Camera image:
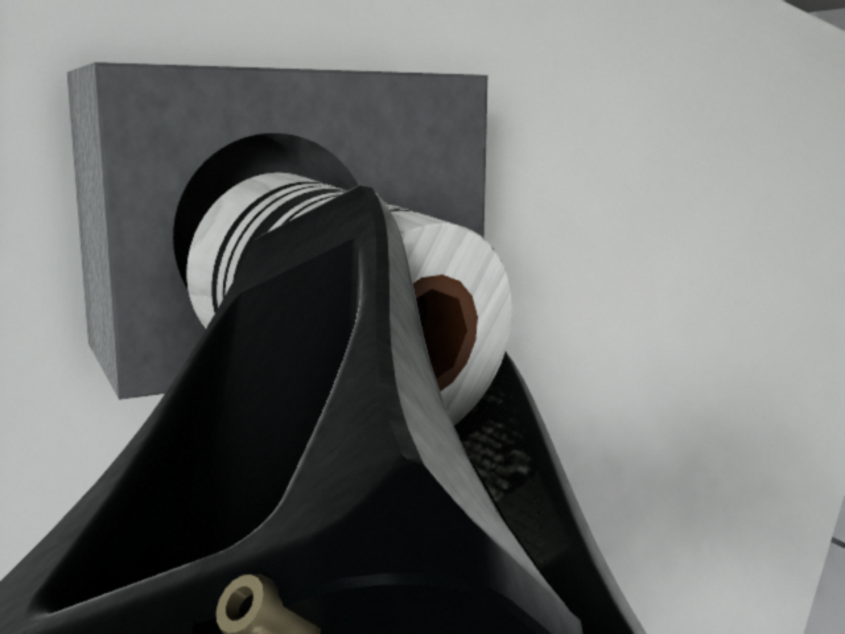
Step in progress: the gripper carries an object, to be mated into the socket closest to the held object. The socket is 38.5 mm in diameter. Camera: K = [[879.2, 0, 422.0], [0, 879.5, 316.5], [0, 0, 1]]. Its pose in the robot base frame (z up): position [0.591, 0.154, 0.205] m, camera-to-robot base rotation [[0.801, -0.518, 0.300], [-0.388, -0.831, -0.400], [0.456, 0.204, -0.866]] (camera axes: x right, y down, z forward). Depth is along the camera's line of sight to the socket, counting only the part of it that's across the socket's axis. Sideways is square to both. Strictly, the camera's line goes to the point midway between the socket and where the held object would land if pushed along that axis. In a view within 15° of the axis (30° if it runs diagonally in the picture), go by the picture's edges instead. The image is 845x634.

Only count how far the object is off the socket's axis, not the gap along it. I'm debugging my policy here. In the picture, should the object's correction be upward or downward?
Upward

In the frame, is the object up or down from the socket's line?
It's down from the line in the frame.

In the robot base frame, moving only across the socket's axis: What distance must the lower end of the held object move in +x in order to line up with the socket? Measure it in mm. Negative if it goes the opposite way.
4.1

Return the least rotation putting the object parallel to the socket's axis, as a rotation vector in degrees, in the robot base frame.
[-10, -7, 0]

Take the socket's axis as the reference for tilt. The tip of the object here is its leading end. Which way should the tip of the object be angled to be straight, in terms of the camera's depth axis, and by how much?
Away from the camera, 13°

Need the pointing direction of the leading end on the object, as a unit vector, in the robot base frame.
[-0.13, 0.17, -0.98]
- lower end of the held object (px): [273, 264]
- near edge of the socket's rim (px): [182, 193]
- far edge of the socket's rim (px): [360, 275]
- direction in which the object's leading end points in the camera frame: [-0.62, -0.28, 0.74]
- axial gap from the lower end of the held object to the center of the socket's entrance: 5.0 mm
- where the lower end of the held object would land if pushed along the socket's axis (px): [265, 260]
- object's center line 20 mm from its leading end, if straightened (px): [310, 283]
